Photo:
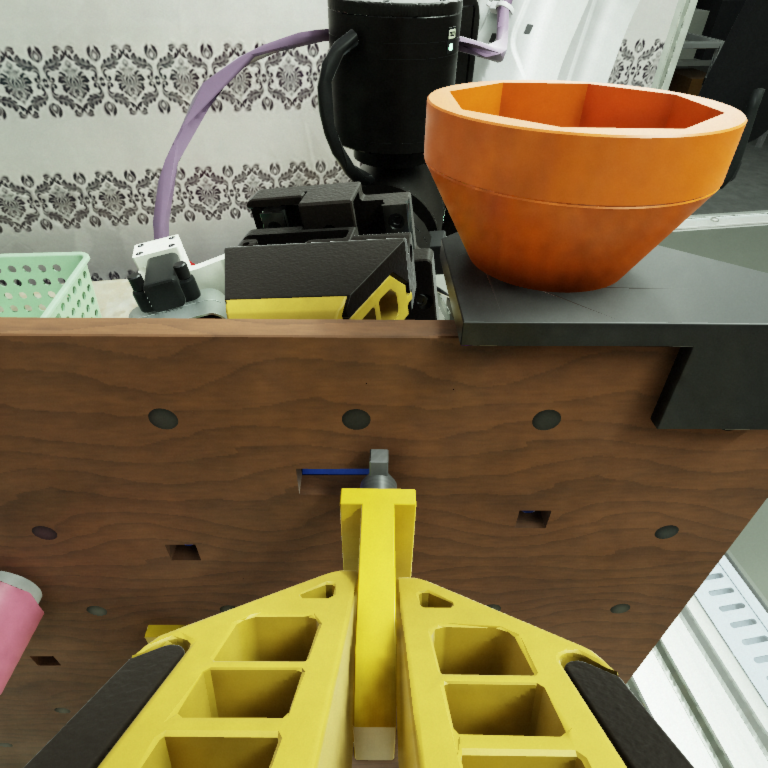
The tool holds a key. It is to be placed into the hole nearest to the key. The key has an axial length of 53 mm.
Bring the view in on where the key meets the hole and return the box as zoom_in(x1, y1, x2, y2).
zoom_in(240, 408, 600, 768)
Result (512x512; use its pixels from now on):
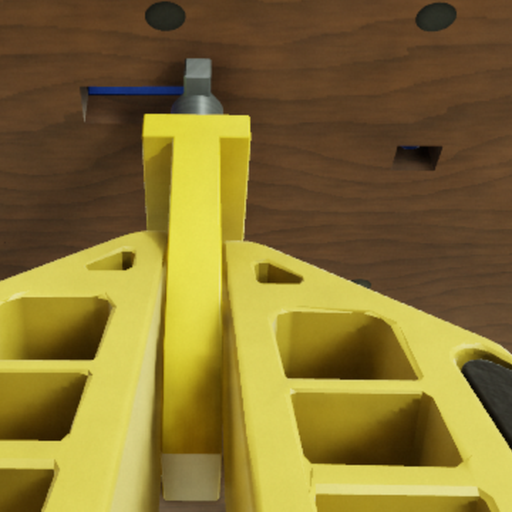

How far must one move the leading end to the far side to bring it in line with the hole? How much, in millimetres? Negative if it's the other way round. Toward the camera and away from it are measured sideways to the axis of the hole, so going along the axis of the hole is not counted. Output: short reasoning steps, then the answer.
Leading end at (197, 94), hole at (137, 104)
Gap along the axis ≈ 2.1 mm
Pushed straight in, it lands at (197, 84)
Its miss has a component of 22.2 px to the near side
Scale that way ≈ 4.08 px/mm
Offset = 22.2 / 4.08 = 5.4 mm
Final answer: 5.4

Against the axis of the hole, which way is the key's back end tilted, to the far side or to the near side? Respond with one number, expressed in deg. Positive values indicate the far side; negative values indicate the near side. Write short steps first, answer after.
Leading end at (197, 94)
50 mm back along its center line: (191, 447)
If it were straight, that would be at (199, 457)
The difference has a component of 8.7 px to the near side
At about 3.41 px/mm, that's 8.7 / 3.41 = 2.6 mm
Its back end leans asin(2.6 / 50) = 3° that way, so its leading end points to the far side
Final answer: -3
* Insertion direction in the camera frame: [-0.01, -0.64, 0.77]
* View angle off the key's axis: 46°
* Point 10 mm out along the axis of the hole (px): (133, 155)
